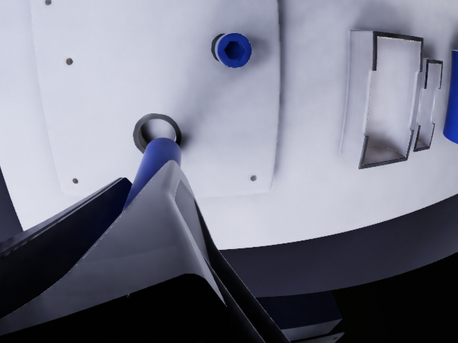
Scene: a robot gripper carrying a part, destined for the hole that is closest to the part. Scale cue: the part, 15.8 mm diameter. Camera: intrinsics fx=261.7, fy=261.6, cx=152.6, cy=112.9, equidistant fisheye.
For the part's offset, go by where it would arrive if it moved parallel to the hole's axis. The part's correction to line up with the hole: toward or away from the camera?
Toward
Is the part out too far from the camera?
Yes
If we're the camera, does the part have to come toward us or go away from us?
toward us
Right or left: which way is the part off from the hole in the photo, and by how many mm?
Right, 4 mm
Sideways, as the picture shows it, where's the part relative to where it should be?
Too far right
